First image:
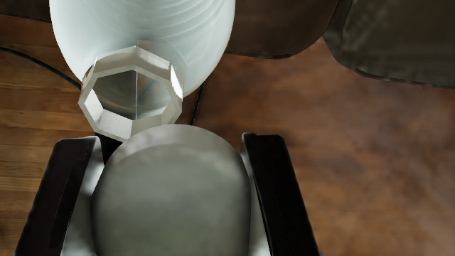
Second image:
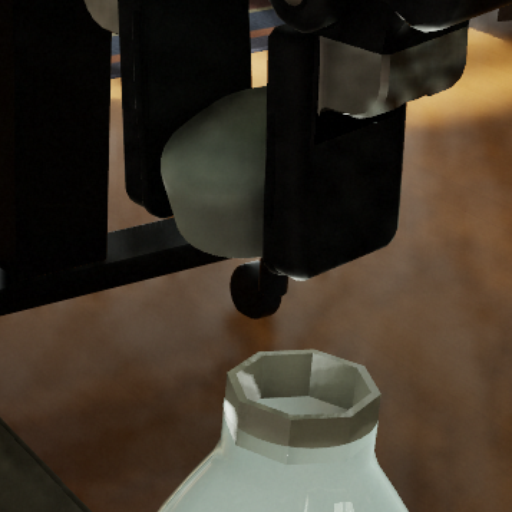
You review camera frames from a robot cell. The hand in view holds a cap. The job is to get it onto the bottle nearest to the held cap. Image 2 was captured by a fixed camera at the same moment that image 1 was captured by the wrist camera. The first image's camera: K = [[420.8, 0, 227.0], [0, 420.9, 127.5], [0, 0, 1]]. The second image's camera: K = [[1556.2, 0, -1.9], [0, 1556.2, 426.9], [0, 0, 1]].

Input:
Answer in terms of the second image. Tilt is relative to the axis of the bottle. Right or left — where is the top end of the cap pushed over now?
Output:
It is pushed over to the left.
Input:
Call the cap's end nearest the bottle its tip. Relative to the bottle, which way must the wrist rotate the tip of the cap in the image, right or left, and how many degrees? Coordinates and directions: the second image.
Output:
Left, 14.9 degrees
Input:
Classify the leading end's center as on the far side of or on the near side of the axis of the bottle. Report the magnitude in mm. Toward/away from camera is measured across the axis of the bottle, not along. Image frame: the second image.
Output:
Far side, 7.6 mm
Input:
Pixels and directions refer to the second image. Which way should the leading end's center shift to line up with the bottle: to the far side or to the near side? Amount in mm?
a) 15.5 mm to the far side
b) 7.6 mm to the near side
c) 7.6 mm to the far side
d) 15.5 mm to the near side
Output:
b
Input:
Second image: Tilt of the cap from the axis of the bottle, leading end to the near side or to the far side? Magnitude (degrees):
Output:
Far side, 16.2°
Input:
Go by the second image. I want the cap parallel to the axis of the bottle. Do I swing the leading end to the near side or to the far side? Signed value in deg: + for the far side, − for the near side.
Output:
-16.2
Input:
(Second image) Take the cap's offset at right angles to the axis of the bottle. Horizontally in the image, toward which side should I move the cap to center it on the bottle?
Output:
The right.
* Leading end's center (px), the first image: (176, 195)
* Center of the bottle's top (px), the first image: (131, 107)
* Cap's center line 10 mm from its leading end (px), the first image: (175, 222)
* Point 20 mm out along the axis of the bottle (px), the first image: (123, 167)
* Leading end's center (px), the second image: (267, 198)
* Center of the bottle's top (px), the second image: (303, 382)
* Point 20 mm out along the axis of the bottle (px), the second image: (313, 269)
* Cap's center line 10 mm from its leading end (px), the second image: (254, 147)
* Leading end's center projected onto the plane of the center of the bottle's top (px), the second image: (255, 357)
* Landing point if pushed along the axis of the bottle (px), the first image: (176, 106)
